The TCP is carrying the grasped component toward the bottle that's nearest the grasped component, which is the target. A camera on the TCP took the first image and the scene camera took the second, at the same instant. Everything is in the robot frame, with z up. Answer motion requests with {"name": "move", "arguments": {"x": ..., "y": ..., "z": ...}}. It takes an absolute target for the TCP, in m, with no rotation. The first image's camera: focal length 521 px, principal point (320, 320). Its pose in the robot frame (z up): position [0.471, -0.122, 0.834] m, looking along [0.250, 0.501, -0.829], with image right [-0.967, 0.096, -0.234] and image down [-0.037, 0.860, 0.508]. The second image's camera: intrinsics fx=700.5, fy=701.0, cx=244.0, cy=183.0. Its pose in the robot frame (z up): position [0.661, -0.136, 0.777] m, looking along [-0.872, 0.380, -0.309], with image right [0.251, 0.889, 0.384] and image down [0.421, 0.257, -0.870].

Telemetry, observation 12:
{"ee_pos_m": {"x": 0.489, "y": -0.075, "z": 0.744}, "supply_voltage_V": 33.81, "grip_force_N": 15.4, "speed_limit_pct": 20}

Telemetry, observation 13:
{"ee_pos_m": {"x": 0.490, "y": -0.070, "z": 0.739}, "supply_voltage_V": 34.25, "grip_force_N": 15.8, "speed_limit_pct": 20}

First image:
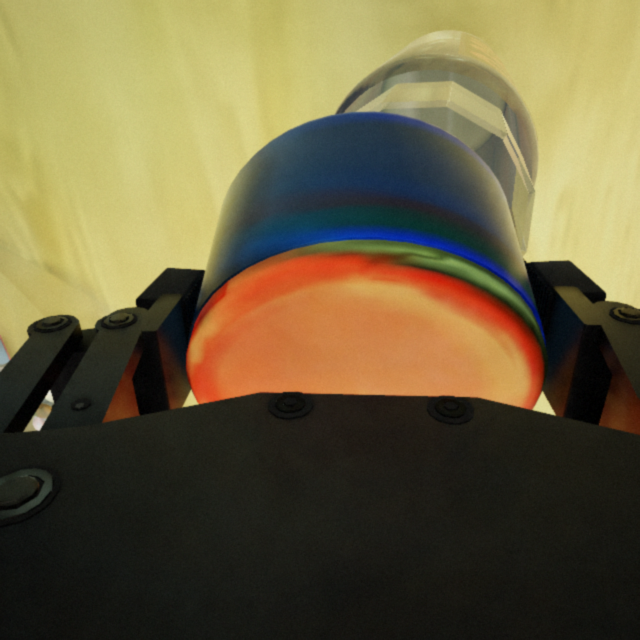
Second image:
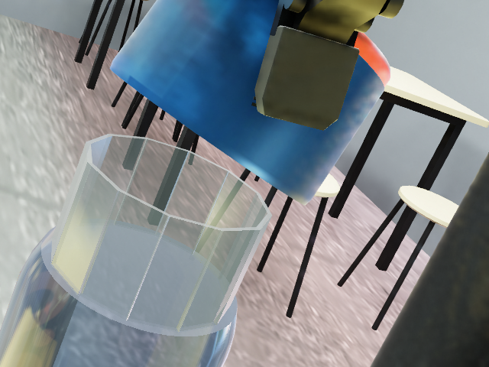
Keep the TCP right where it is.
{"name": "move", "arguments": {"x": 0.490, "y": -0.070, "z": 0.739}}
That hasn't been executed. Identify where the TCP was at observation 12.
{"x": 0.489, "y": -0.075, "z": 0.744}
